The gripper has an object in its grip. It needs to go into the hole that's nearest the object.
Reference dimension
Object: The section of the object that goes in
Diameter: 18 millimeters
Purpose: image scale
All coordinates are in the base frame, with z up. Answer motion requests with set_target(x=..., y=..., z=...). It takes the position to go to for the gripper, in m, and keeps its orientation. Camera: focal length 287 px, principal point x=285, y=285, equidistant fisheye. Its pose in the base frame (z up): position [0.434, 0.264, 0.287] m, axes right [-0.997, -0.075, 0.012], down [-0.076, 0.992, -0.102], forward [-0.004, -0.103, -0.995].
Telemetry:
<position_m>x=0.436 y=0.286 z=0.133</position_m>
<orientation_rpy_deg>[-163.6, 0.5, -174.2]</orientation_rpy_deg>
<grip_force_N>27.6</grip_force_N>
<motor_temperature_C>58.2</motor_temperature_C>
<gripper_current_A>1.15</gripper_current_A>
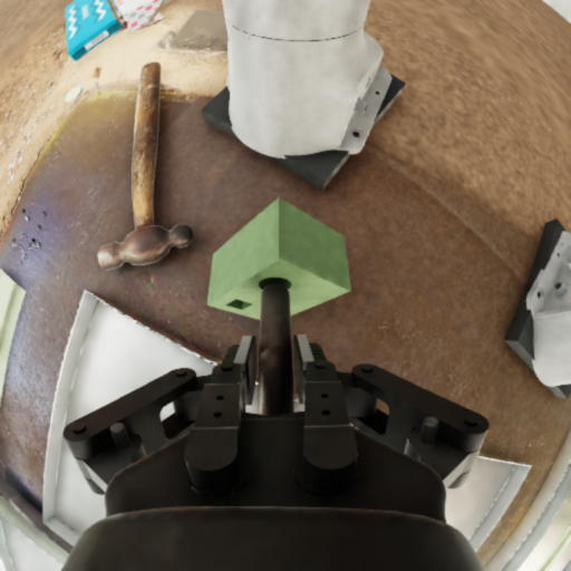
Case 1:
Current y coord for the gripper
0.286
